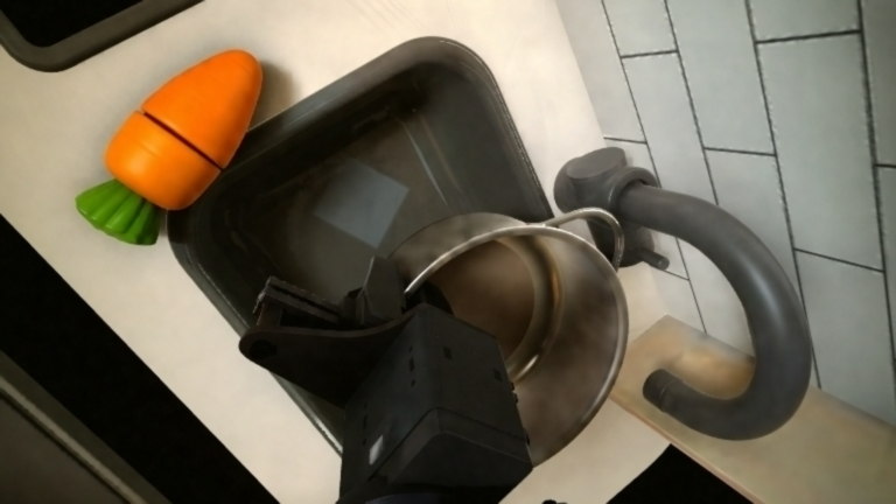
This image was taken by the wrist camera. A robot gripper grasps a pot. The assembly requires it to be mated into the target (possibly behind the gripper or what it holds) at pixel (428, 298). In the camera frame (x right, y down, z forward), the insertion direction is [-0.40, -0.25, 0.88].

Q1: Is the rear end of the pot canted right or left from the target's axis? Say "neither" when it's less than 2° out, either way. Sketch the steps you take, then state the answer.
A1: Leading end at (463, 313)
50 mm back along its center line: (507, 362)
If it were straight, that would be at (512, 355)
The difference has a component of 4.5 px left
At about 2.08 px/mm, that's 4.5 / 2.08 = 2.2 mm
Its rear end leans asin(2.2 / 50) = 3° that way, so its leading end points right
Answer: left

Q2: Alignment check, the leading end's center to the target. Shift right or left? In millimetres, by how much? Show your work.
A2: Leading end at (463, 313), target at (428, 298)
Gap along the axis ≈ 27.1 mm
Pushed straight in, it lands at (442, 296)
Its miss has a component of 13.6 px right
Scale that way ≈ 1.69 px/mm
Offset = 13.6 / 1.69 = 8.0 mm
Answer: left, 8.0 mm

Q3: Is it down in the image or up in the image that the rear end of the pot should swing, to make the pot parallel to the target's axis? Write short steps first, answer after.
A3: Leading end at (463, 313)
50 mm back along its center line: (507, 362)
If it were straight, that would be at (512, 355)
The difference has a component of 6.4 px down in the image
At about 2.12 px/mm, that's 6.4 / 2.12 = 3.0 mm
Its rear end leans asin(3.0 / 50) = 3° that way, so its leading end points up in the image
Answer: up
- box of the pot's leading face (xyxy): [368, 220, 547, 398]
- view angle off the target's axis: 29°
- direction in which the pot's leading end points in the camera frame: [-0.36, -0.31, 0.88]
